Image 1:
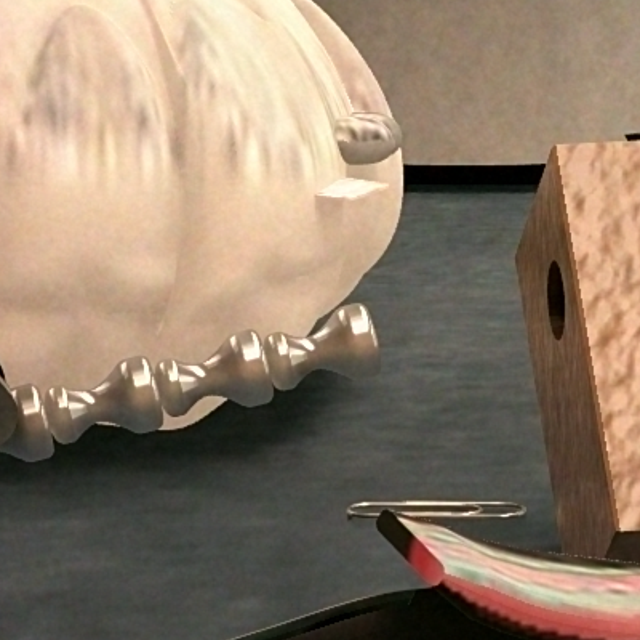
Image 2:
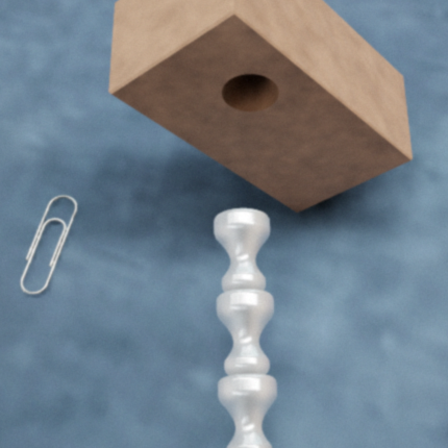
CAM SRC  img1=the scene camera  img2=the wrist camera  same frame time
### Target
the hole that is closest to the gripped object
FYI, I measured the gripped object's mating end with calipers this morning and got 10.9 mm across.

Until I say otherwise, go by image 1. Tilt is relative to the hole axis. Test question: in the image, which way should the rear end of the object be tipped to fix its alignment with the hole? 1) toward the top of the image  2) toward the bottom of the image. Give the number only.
1
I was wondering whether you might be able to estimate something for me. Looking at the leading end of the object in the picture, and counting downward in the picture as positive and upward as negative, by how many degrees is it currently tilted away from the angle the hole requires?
-11°
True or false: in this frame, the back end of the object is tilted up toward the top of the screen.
False
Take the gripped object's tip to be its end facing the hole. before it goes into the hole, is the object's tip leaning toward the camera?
yes
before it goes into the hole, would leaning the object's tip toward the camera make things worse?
yes
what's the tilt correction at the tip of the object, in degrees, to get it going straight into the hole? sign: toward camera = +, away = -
-2°
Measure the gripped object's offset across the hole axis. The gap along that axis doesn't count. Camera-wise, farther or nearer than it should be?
Farther
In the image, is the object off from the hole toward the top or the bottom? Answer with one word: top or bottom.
bottom
